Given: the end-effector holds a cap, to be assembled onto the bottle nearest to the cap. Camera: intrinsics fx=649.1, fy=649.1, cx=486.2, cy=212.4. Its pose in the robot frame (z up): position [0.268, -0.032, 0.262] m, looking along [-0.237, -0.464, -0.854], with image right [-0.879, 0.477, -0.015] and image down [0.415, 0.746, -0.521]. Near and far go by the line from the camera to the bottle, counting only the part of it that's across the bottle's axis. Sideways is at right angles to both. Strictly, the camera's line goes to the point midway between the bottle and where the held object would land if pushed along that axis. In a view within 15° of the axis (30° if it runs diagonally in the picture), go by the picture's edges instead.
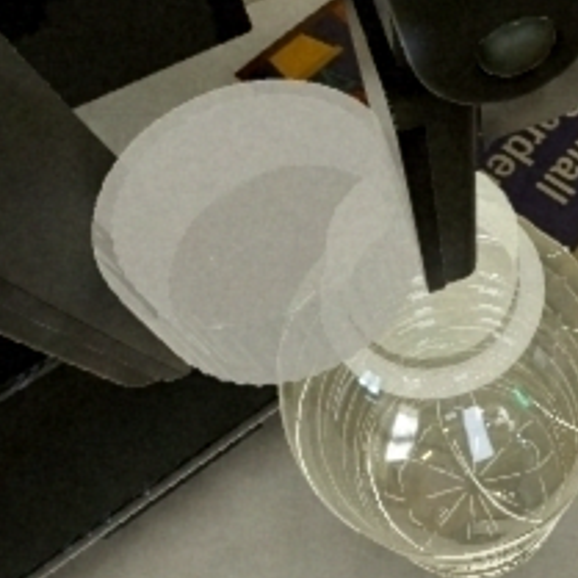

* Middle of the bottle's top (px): (422, 235)
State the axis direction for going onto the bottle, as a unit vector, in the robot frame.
[0.00, 0.00, -1.00]
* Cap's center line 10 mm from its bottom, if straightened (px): (259, 208)
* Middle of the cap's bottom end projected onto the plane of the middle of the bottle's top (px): (303, 283)
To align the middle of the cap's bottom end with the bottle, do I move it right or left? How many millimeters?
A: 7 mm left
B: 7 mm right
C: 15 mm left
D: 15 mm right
D
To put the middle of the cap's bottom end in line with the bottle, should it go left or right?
Right
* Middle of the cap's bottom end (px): (288, 256)
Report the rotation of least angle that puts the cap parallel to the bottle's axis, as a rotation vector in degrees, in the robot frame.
[-2, 1, 0]
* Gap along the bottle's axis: 7 mm
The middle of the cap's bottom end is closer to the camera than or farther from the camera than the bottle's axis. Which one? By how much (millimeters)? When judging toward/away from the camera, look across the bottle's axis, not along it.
0 mm
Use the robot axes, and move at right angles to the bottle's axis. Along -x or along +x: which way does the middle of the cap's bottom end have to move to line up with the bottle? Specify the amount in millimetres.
-x, 15 mm
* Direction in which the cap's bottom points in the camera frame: [0.03, 0.55, 0.83]
